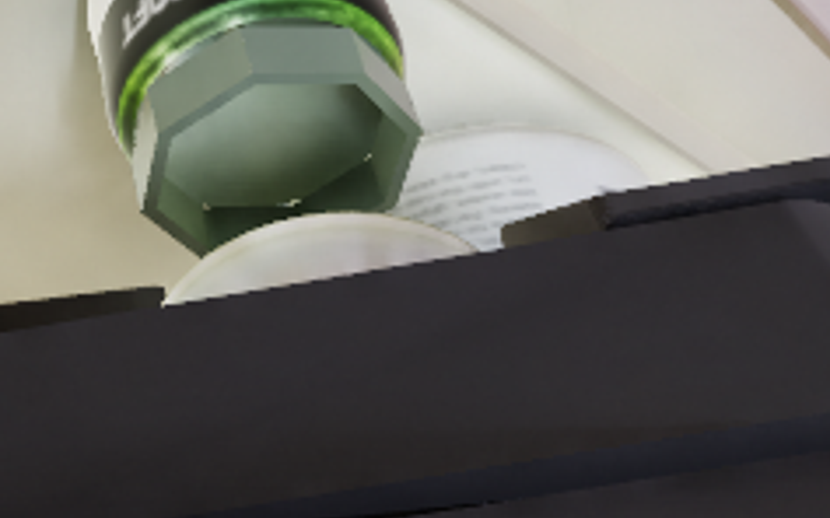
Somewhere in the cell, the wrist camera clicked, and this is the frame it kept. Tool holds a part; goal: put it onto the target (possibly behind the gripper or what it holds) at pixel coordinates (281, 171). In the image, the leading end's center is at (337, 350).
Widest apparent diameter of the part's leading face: 379 px
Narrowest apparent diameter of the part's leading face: 262 px
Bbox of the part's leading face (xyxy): [147, 209, 525, 474]
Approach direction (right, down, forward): [-0.22, -0.69, 0.69]
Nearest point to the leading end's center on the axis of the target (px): (334, 353)
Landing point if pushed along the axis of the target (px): (284, 168)
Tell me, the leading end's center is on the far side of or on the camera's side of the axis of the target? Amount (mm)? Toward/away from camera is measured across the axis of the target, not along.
Camera's side, 0.3 mm
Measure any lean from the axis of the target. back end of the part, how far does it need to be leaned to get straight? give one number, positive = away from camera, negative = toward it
+8°
